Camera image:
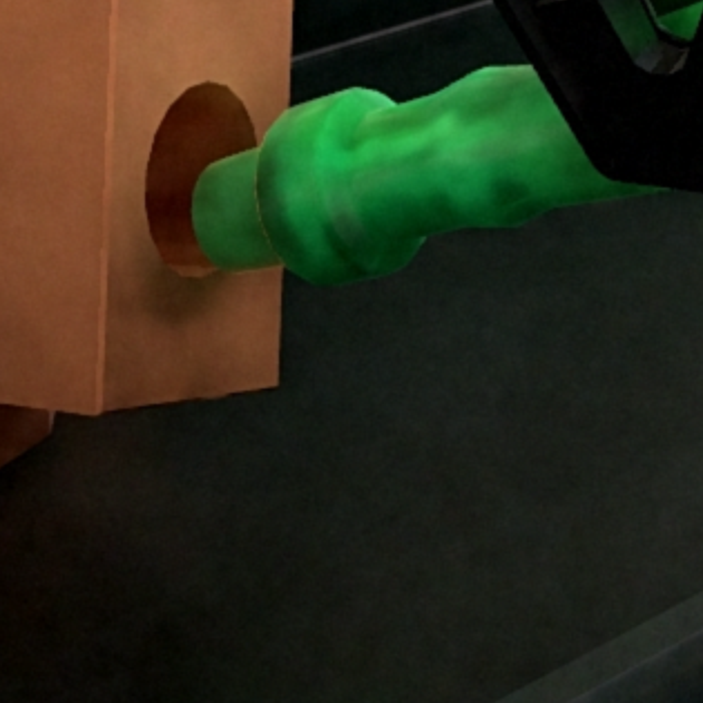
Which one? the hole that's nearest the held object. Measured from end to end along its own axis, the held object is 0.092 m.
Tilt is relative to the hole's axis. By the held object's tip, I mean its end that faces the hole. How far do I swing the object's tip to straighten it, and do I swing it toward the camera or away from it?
8.6°, toward the camera
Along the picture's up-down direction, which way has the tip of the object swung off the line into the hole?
Downward
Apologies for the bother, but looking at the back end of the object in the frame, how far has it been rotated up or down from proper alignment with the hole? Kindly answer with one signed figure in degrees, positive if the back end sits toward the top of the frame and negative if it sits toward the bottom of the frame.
+13.7°
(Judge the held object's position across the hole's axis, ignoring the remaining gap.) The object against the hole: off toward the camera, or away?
away
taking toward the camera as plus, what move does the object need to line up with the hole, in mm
+2.2 mm
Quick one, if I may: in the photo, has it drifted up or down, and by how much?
Down, 3.8 mm
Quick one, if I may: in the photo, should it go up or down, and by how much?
Up, 3.8 mm
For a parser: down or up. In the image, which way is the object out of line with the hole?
down
